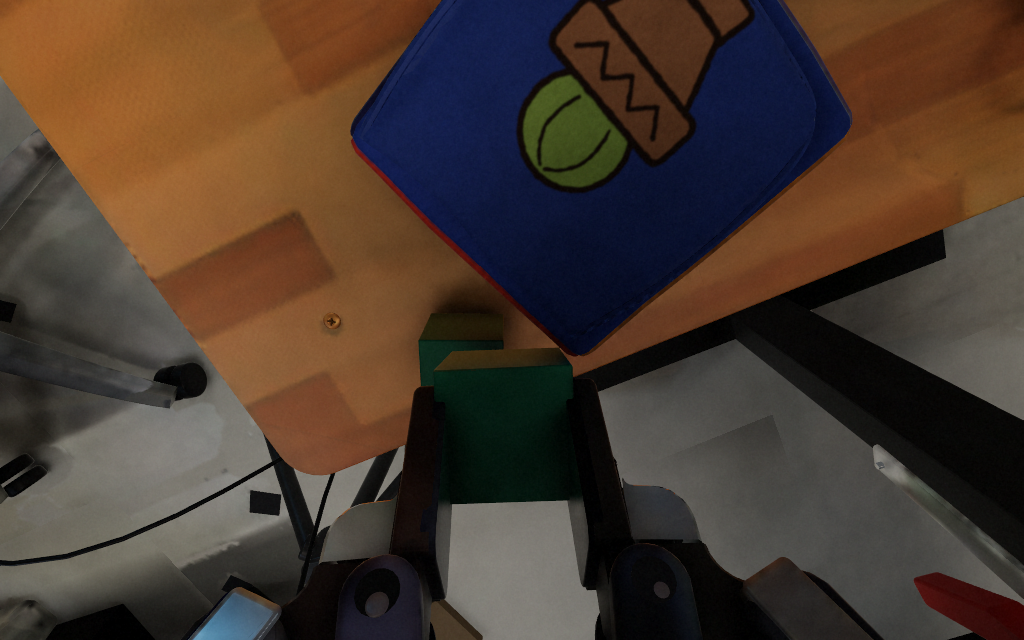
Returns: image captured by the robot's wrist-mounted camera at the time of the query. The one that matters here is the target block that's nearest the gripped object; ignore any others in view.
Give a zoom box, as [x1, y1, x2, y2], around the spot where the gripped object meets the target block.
[390, 260, 700, 570]
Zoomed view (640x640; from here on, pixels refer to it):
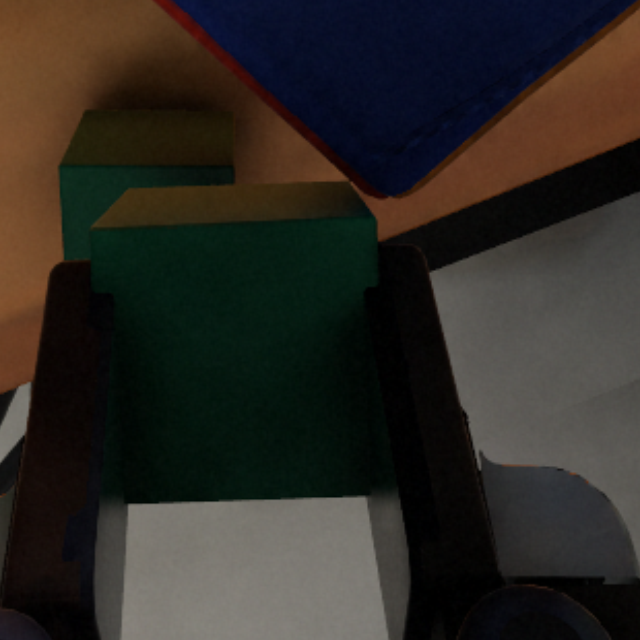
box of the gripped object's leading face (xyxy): [126, 179, 357, 406]
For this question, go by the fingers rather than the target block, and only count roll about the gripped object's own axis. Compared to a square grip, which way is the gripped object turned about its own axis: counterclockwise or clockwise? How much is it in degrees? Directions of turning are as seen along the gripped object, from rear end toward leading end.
0°
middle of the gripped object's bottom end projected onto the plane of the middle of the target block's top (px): [241, 185]
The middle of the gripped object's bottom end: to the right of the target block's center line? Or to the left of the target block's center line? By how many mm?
15 mm right
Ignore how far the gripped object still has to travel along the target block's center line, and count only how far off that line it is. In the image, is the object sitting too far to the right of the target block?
Yes
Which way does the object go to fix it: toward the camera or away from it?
Away from the camera, 13 mm.
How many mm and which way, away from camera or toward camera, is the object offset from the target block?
13 mm toward the camera.
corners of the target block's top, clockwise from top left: [56, 164], [235, 165], [234, 321], [65, 321]
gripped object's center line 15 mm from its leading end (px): [240, 325]
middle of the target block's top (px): [148, 245]
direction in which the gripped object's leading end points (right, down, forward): [0.00, -0.07, 1.00]
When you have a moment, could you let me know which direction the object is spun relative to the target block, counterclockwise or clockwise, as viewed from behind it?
Counterclockwise
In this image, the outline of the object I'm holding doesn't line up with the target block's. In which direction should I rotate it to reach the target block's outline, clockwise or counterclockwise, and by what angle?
Clockwise, 3°.
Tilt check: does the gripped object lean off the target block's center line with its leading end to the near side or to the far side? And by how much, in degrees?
15° to the far side
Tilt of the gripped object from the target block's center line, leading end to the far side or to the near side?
far side
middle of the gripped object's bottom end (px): [242, 294]
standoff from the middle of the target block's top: 36 mm
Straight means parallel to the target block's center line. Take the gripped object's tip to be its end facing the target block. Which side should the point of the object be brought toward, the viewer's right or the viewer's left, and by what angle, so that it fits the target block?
The viewer's left, 3°
